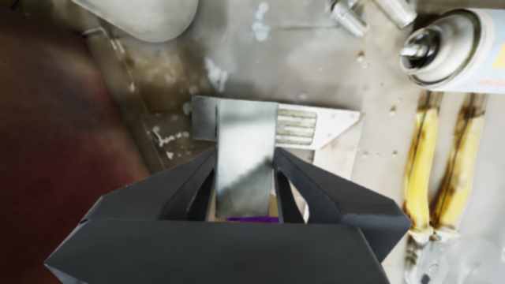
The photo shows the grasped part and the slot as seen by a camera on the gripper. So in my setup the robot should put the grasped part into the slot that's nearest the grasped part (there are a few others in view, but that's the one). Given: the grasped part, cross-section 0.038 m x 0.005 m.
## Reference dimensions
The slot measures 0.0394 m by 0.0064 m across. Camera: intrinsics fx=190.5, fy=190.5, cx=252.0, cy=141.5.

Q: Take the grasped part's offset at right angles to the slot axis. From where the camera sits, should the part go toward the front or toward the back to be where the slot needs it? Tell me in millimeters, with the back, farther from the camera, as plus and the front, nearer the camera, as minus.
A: -3 mm

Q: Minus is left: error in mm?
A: -10 mm

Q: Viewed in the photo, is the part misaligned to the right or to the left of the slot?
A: Left

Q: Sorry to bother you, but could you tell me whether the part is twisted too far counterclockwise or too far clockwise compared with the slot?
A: Counterclockwise

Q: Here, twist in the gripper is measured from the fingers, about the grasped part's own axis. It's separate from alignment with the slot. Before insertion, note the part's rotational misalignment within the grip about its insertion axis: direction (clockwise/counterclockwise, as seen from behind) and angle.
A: Counterclockwise, 5°

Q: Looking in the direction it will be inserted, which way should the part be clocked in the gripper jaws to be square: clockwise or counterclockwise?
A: Clockwise
